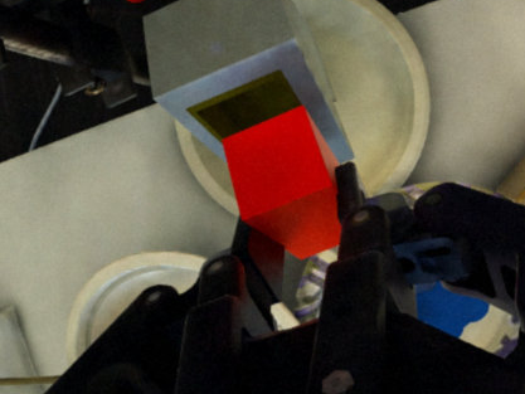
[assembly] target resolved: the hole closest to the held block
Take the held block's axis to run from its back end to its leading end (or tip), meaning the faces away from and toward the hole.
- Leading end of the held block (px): (290, 157)
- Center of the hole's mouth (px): (265, 130)
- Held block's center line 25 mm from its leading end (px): (310, 218)
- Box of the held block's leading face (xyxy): [220, 103, 344, 197]
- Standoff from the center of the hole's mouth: 15 mm

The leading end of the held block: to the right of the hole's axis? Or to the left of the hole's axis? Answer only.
Right

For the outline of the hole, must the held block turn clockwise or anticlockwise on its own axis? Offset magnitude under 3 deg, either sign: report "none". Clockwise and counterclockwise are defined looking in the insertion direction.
none

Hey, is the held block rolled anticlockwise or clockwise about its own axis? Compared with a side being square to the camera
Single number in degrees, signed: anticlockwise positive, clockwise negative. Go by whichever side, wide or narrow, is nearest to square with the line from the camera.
10.1

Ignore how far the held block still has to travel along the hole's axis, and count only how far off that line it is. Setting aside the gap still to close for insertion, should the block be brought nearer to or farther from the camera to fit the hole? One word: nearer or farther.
farther

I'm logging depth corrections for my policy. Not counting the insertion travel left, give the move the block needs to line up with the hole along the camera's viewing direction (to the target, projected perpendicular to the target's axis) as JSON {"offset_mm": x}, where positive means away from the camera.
{"offset_mm": 2}

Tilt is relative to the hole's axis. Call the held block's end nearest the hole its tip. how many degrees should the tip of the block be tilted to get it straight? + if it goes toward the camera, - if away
+3.3°

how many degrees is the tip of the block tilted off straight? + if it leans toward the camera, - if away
-3.3°
